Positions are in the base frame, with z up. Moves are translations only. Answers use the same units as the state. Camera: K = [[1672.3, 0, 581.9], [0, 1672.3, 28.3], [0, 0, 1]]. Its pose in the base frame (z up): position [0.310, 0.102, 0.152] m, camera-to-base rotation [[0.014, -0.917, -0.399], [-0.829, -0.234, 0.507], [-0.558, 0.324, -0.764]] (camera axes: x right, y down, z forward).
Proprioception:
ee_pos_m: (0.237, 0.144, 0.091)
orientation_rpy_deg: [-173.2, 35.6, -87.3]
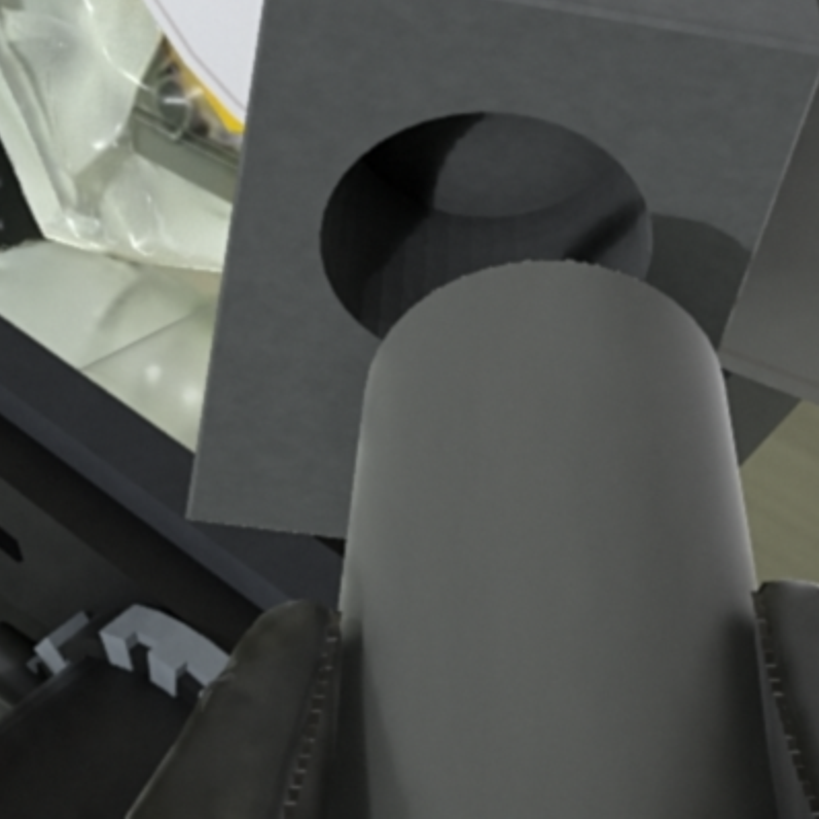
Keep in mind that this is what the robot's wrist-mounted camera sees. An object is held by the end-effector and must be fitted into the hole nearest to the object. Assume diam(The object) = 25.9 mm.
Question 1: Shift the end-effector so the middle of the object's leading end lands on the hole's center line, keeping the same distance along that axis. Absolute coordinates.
(0.234, 0.148, 0.093)
